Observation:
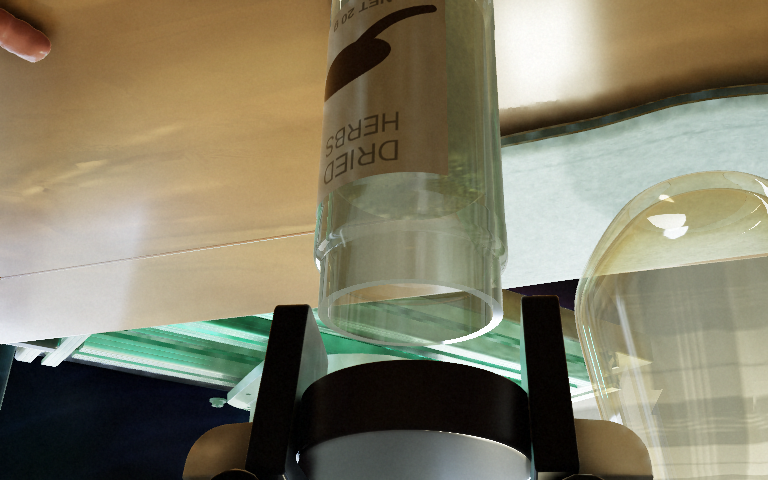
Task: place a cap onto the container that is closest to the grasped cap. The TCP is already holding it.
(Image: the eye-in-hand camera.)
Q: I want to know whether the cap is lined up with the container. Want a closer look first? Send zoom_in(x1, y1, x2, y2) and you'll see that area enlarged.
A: zoom_in(250, 130, 600, 480)
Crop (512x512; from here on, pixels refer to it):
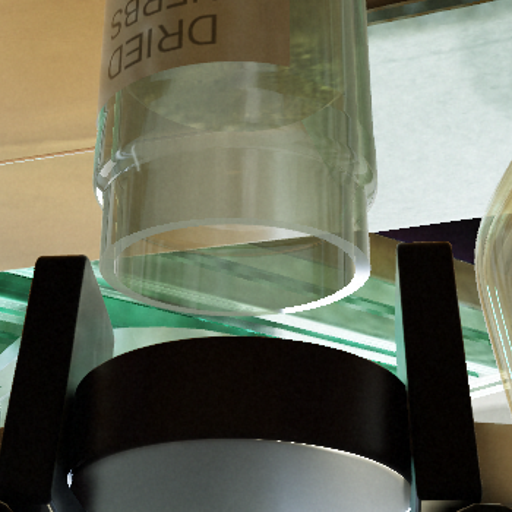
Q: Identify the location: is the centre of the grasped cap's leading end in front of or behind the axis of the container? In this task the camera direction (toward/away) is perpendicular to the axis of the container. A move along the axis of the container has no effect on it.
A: in front
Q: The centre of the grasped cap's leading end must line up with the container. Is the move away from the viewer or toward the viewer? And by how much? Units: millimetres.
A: 3.3 mm away
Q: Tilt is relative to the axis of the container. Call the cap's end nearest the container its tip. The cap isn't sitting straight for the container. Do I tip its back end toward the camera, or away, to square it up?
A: Away
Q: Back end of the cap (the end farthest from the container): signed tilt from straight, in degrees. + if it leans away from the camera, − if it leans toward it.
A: -7.7°
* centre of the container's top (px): [233, 272]
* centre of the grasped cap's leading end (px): [242, 407]
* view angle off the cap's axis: 68.2°
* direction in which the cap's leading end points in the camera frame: [0.03, -0.82, 0.57]
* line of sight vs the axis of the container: 69.0°
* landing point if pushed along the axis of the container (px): [243, 264]
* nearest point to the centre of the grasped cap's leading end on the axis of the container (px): [232, 413]
